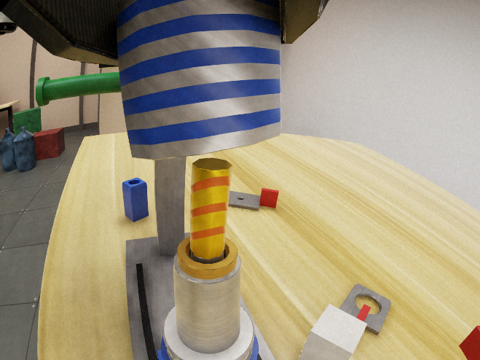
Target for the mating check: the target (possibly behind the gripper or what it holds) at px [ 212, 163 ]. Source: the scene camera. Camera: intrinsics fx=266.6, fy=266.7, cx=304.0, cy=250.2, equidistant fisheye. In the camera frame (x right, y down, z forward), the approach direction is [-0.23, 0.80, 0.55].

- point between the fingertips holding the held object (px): [204, 44]
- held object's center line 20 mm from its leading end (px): [200, 72]
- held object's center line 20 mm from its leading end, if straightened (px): [215, 72]
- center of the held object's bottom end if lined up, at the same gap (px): [215, 141]
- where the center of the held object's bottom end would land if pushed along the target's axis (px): [204, 156]
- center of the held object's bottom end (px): [206, 136]
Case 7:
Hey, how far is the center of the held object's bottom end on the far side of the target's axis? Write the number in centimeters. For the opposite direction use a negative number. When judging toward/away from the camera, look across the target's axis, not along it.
0.63
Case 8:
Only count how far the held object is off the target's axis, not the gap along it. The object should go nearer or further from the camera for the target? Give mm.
Nearer, 6.3 mm.
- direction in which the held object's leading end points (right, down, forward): [-0.01, 0.81, 0.59]
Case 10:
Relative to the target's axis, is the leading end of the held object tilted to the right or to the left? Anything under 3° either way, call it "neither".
right
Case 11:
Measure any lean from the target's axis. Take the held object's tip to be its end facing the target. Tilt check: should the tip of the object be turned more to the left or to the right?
left
